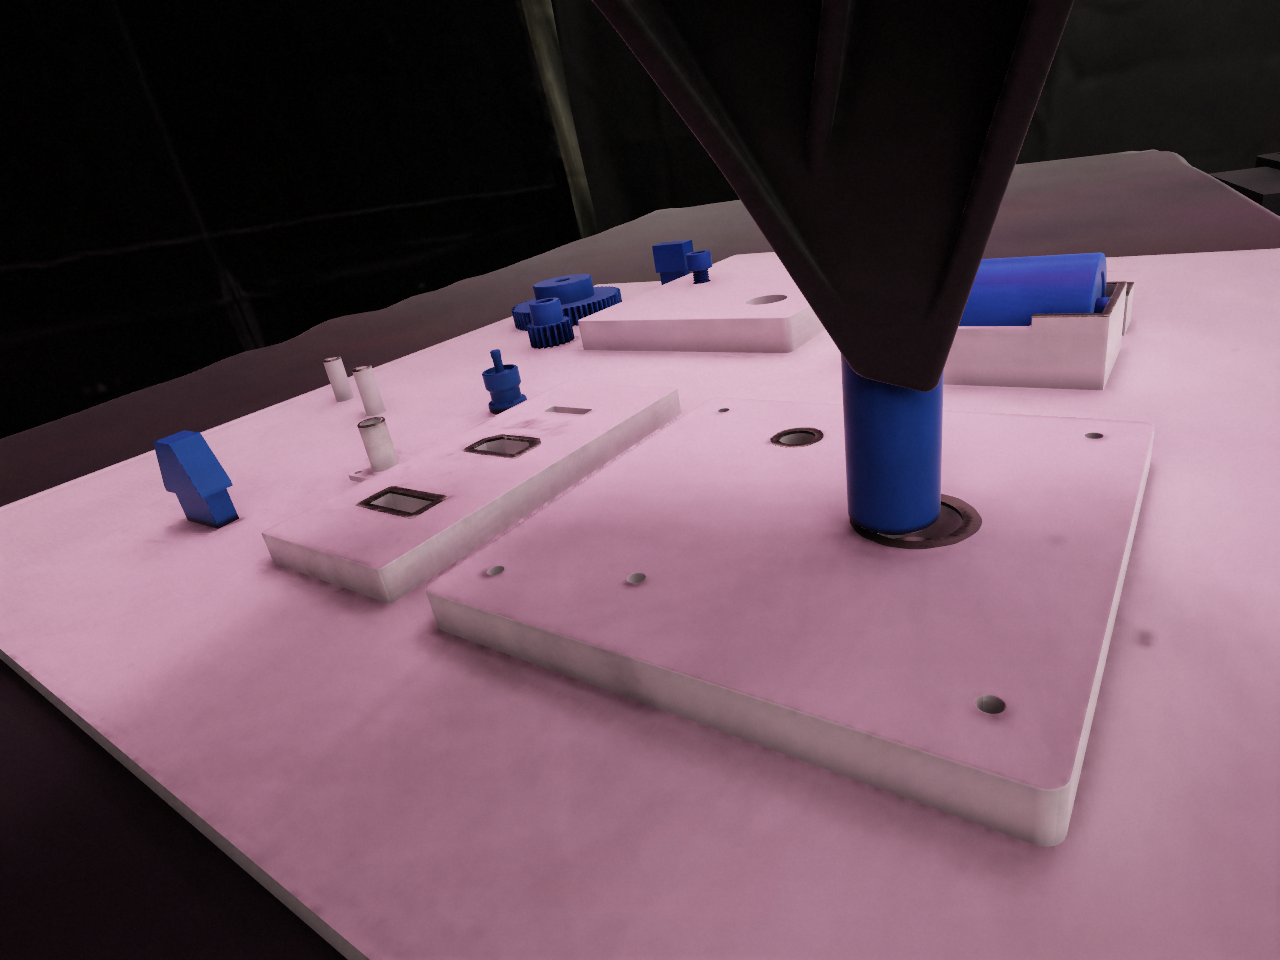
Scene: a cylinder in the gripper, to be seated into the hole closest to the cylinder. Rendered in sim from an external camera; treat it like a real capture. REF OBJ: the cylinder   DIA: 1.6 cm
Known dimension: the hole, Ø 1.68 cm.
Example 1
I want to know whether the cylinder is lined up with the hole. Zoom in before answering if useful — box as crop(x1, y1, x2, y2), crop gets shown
crop(710, 310, 1010, 610)
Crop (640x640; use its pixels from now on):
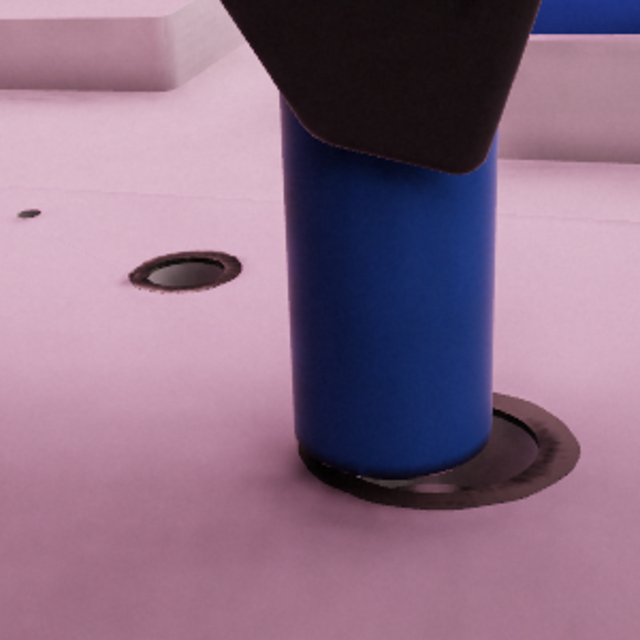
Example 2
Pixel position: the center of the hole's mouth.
x=432, y=443
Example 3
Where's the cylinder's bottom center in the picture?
x=391, y=431
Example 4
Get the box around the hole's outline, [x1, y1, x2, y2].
[330, 399, 539, 492]
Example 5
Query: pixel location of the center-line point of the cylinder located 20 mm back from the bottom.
x=388, y=219
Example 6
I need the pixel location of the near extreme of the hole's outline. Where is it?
x=435, y=493
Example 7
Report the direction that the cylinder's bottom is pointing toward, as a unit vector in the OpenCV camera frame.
[0.17, 0.87, 0.46]
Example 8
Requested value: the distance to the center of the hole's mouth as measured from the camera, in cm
14.6 cm
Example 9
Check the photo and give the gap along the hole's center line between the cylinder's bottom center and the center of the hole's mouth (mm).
2 mm
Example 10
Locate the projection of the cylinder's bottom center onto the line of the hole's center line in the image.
x=432, y=420
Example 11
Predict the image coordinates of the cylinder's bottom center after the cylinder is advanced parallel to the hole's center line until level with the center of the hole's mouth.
x=391, y=455
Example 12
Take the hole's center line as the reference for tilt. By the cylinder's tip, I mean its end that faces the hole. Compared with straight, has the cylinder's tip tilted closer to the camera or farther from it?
Farther from the camera.
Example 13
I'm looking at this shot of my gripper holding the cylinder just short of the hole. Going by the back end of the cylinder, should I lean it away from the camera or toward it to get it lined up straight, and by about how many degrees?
Away from the camera, 4.1°
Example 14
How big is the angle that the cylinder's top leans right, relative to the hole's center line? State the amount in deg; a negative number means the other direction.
0.9
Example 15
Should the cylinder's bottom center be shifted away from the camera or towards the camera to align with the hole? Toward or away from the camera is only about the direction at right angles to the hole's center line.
away
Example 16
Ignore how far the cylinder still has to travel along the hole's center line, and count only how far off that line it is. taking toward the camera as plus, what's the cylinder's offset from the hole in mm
+2 mm
